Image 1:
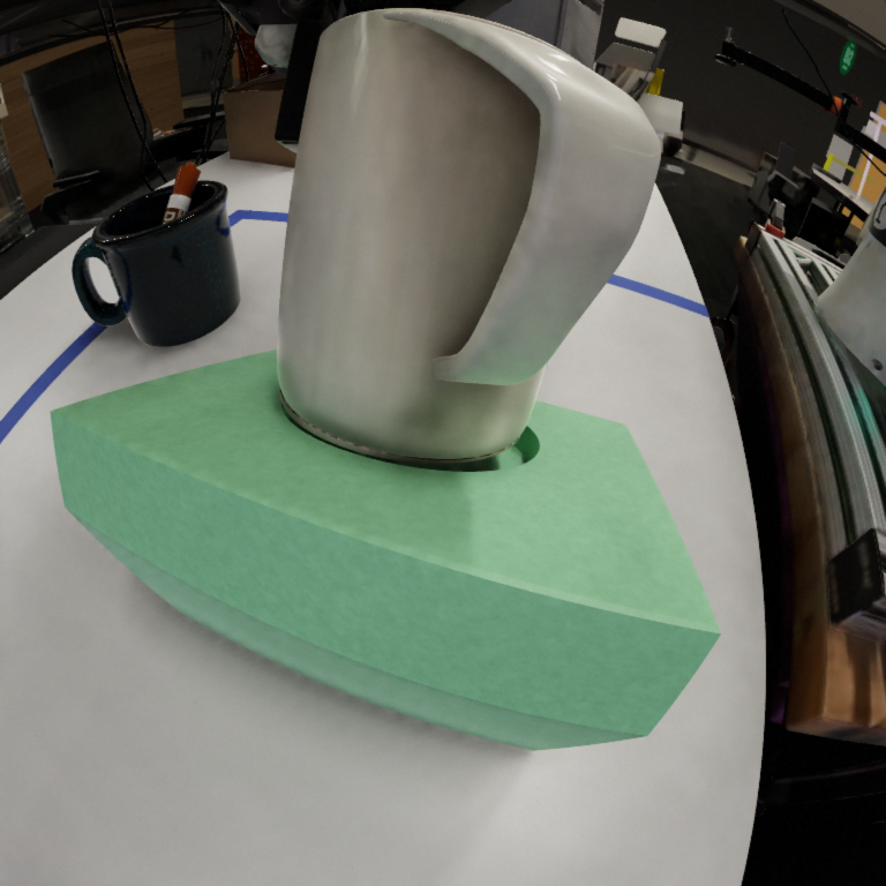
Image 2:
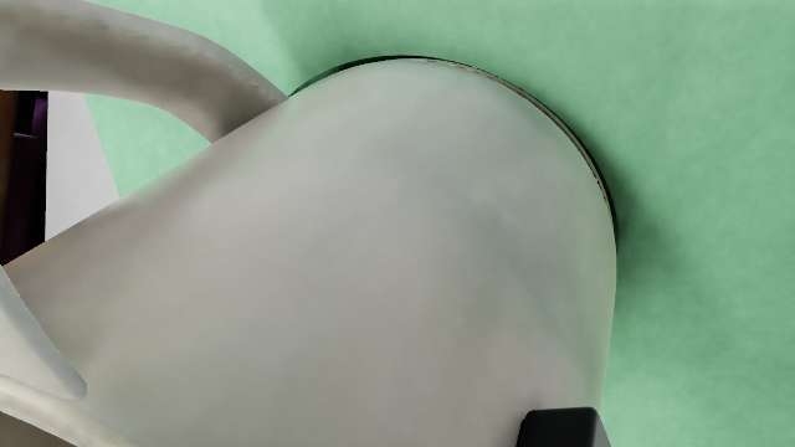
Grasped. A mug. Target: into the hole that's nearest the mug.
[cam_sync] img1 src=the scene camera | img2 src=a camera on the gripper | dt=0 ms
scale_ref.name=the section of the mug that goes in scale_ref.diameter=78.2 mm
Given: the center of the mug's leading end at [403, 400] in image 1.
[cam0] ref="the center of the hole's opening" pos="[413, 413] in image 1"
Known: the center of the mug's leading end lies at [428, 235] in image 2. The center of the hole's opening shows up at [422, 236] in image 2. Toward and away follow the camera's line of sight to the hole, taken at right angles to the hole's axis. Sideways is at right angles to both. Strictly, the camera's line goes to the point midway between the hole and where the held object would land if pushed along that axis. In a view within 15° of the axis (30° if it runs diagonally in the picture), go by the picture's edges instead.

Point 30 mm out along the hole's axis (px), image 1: [430, 321]
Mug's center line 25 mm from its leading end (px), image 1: [416, 322]
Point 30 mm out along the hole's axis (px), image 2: [378, 323]
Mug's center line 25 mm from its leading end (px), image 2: [387, 296]
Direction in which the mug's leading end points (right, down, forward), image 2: [0.34, -0.44, 0.83]
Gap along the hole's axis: 4.6 mm
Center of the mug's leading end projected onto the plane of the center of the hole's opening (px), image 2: [433, 223]
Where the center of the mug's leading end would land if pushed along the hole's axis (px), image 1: [401, 414]
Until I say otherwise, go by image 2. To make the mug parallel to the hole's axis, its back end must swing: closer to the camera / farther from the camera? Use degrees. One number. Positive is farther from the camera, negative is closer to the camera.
+5
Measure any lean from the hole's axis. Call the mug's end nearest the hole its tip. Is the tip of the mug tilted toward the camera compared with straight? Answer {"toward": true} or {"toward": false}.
{"toward": false}
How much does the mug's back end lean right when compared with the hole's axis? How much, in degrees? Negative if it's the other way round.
-4
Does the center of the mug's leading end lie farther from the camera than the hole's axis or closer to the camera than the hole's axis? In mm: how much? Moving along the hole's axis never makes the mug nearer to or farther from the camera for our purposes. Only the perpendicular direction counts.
4.4 mm closer
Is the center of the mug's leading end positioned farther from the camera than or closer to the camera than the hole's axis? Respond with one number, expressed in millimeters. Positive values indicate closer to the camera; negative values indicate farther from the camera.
+4.4
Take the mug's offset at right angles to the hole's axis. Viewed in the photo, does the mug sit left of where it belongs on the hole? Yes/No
No
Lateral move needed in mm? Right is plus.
-1.1 mm
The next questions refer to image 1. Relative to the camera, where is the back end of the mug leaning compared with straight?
Toward the camera
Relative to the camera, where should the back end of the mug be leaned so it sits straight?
Away from the camera
